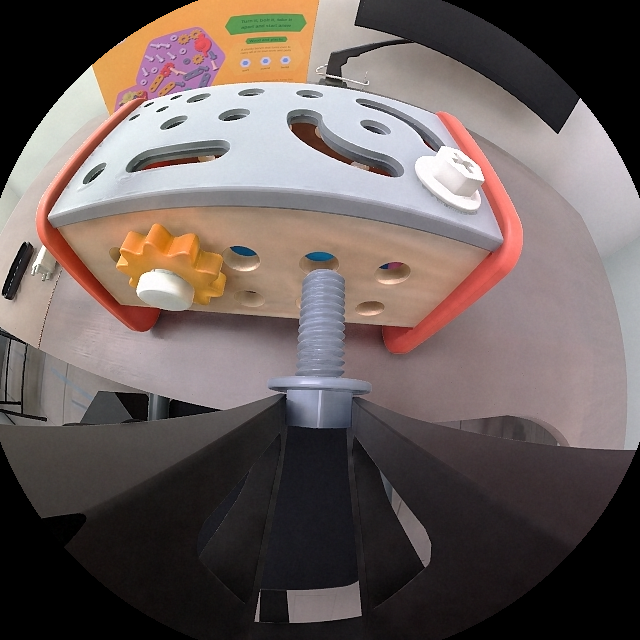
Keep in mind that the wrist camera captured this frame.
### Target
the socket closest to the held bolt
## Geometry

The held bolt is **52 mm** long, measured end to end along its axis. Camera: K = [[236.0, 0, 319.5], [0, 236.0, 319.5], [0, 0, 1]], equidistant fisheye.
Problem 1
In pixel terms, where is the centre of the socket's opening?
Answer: [319, 264]
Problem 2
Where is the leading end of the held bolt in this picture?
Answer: [325, 278]
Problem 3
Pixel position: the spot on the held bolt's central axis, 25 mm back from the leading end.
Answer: [322, 342]
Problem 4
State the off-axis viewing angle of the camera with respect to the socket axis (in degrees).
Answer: 50
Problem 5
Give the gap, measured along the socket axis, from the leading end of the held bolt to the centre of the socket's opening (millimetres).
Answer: 14.0
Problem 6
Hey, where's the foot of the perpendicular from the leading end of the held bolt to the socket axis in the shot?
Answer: [318, 291]
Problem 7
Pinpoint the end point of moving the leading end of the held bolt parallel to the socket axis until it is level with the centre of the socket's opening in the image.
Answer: [325, 250]
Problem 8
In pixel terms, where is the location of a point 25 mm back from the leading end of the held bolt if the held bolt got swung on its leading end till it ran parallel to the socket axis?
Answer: [324, 340]
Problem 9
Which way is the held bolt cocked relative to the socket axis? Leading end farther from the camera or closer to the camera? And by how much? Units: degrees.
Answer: 5 degrees closer
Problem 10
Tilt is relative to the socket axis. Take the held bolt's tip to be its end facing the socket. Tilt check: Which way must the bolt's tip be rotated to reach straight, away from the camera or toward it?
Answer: The tip must be rotated 5° away from the camera.
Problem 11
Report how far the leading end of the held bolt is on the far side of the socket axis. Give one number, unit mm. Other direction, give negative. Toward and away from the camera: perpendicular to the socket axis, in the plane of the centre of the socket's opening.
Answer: -9.1
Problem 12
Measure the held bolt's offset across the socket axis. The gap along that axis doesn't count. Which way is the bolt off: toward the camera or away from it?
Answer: Toward the camera, 9.1 mm.
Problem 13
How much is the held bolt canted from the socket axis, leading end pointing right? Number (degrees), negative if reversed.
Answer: 1
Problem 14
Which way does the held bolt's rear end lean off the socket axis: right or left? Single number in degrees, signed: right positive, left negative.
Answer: -1
